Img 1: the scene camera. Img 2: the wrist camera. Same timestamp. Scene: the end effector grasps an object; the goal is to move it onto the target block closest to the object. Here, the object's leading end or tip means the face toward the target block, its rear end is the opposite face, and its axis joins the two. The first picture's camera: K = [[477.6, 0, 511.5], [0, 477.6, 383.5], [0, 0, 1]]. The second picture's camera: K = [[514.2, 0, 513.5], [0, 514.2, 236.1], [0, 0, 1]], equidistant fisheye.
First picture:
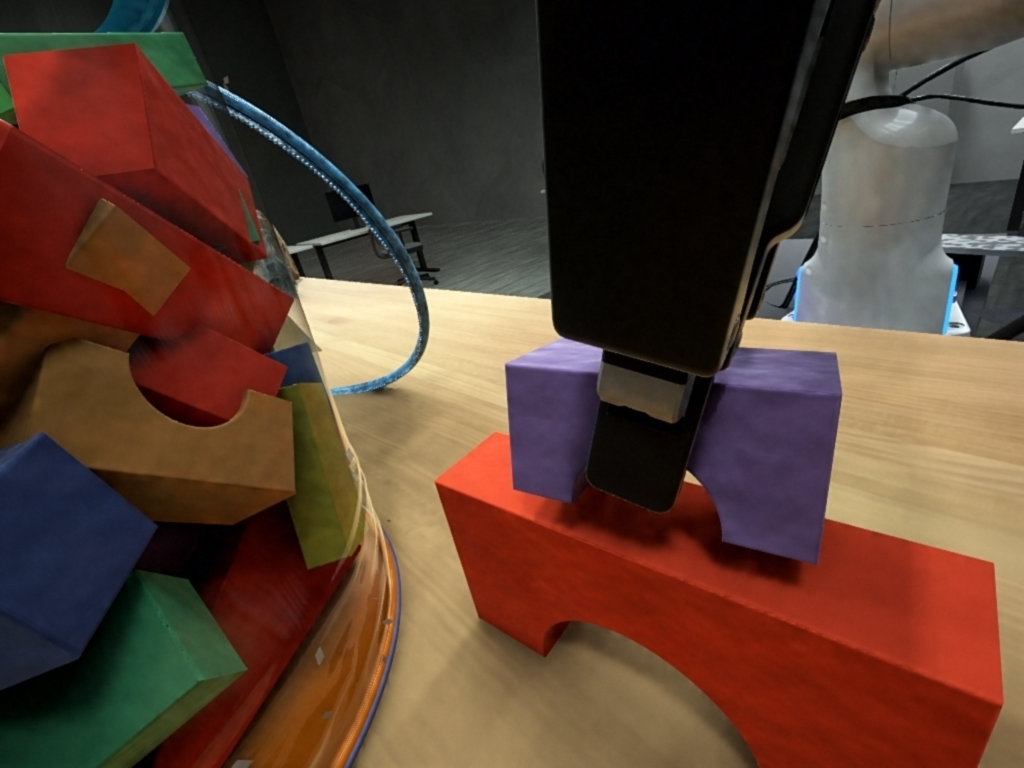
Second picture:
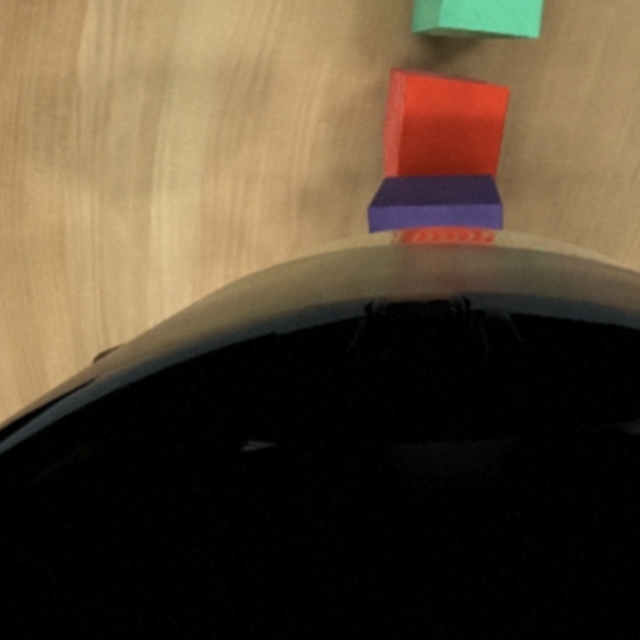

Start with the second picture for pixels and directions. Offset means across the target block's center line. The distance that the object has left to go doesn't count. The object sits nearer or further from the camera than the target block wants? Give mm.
Nearer, 5 mm.
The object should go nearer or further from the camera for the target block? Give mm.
Further, 5 mm.
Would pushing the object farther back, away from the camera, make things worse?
No
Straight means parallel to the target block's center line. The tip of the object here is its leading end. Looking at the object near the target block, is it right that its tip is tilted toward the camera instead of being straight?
No
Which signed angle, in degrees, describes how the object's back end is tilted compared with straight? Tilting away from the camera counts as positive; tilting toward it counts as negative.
-5.5°
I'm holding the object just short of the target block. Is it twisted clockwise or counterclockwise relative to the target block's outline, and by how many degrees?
Counterclockwise, 8.5 degrees.
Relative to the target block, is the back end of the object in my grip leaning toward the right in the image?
No
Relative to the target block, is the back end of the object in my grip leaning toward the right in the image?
No
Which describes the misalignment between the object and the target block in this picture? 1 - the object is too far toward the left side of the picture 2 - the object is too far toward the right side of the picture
2
